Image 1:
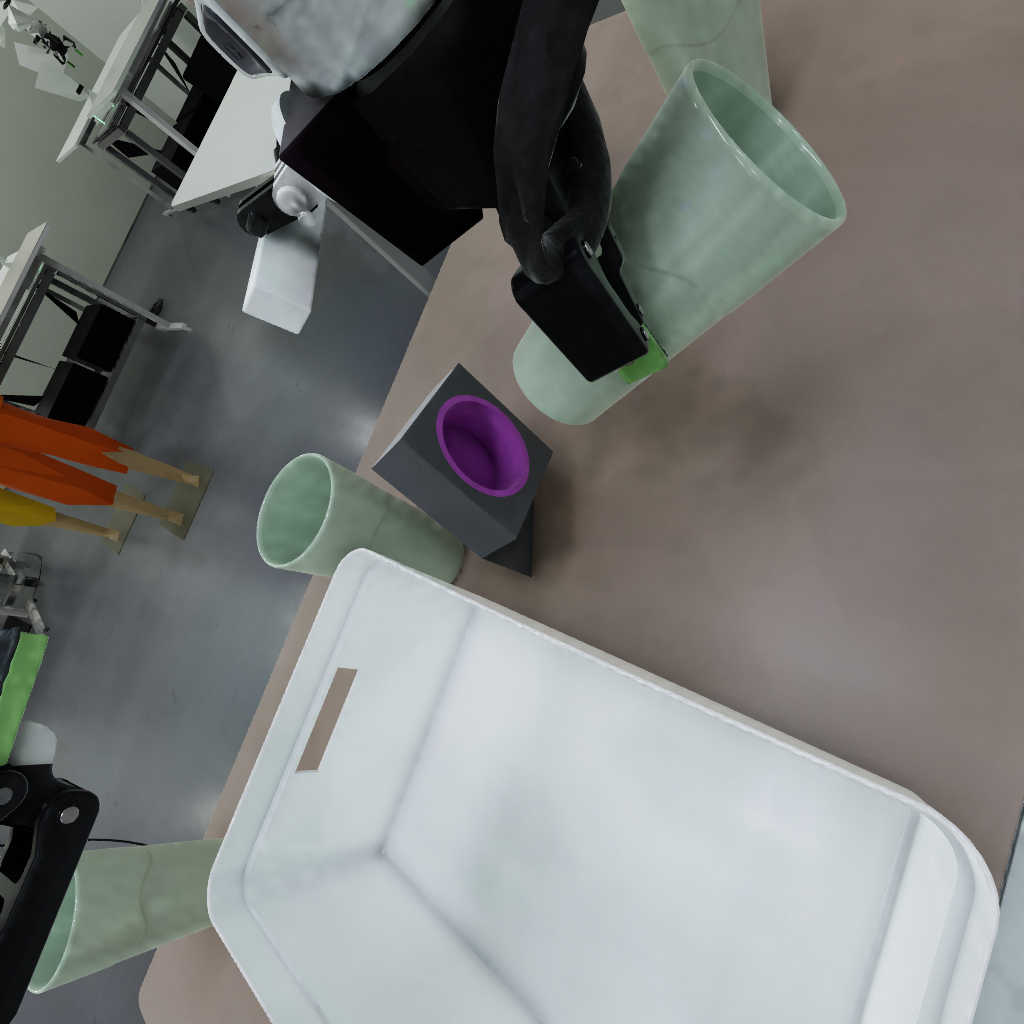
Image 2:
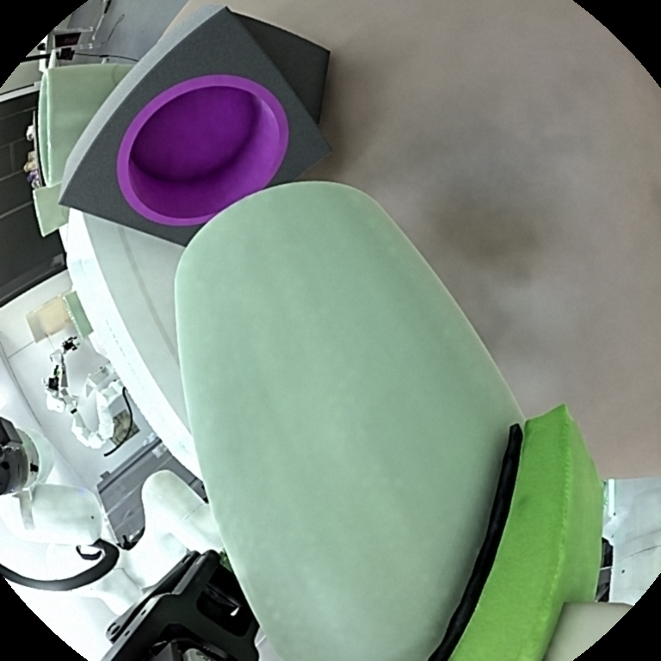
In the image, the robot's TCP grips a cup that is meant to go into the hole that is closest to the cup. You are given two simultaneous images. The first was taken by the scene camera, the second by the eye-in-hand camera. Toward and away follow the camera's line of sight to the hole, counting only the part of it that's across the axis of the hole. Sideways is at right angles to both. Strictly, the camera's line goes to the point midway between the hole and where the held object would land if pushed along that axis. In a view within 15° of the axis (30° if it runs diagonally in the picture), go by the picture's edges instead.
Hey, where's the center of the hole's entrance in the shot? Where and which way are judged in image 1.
(485, 444)

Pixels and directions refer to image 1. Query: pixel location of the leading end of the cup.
(557, 381)

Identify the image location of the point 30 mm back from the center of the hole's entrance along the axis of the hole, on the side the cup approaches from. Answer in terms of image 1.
(511, 423)

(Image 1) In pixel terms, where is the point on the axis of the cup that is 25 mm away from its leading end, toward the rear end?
(580, 356)

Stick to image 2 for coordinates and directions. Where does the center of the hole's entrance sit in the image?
(206, 159)

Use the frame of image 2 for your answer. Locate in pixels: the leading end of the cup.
(286, 270)

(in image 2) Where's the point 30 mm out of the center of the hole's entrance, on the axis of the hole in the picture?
(225, 196)

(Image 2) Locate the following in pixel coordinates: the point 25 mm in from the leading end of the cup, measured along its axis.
(316, 343)

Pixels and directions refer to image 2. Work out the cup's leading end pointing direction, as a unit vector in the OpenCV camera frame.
[-0.38, -0.86, 0.34]

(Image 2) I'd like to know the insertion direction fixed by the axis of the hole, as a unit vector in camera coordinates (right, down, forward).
[-0.50, -0.83, 0.23]

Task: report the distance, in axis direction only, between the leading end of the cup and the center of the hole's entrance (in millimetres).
74.7

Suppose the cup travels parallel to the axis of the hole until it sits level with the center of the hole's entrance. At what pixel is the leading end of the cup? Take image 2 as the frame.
(215, 148)

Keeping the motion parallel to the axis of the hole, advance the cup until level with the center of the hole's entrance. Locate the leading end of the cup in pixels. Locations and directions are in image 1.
(487, 438)

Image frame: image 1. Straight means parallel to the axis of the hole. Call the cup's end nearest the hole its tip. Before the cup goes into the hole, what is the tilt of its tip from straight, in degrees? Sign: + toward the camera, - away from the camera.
-7°

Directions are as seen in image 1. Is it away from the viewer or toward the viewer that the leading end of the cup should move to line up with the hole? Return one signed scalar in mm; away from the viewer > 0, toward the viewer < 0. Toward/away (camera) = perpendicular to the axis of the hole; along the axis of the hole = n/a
-6.0

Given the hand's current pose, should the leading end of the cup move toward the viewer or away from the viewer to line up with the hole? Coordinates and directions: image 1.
toward
